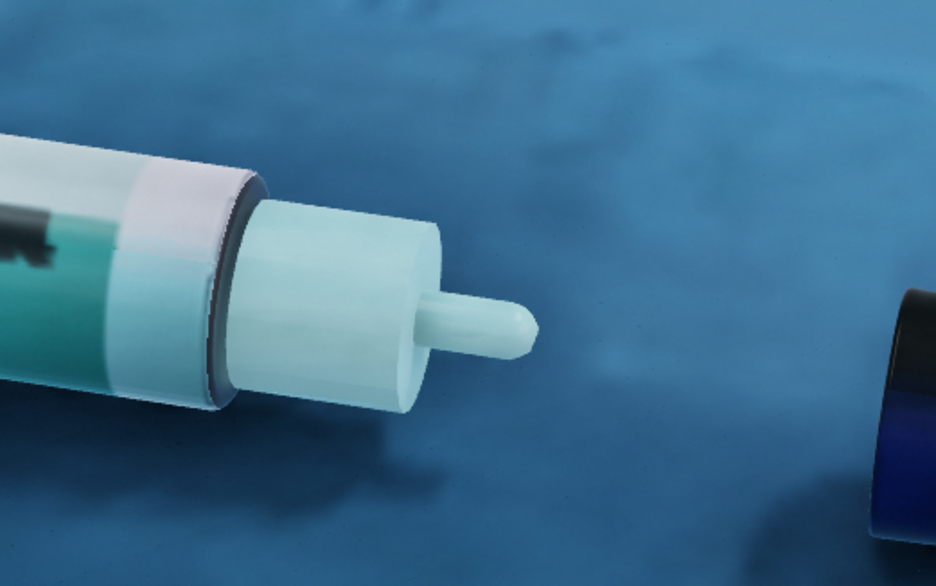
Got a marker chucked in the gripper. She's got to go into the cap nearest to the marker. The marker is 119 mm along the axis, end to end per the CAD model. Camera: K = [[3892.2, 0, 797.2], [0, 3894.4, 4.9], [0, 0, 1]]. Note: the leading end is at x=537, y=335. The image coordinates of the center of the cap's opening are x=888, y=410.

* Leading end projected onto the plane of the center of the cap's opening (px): x=891, y=388
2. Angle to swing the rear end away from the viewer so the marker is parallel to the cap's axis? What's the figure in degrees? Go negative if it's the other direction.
0
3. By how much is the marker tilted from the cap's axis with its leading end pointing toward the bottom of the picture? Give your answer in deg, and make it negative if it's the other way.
0
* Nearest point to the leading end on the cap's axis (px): x=535, y=357
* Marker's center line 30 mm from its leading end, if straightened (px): x=92, y=268
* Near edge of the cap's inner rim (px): x=882, y=410
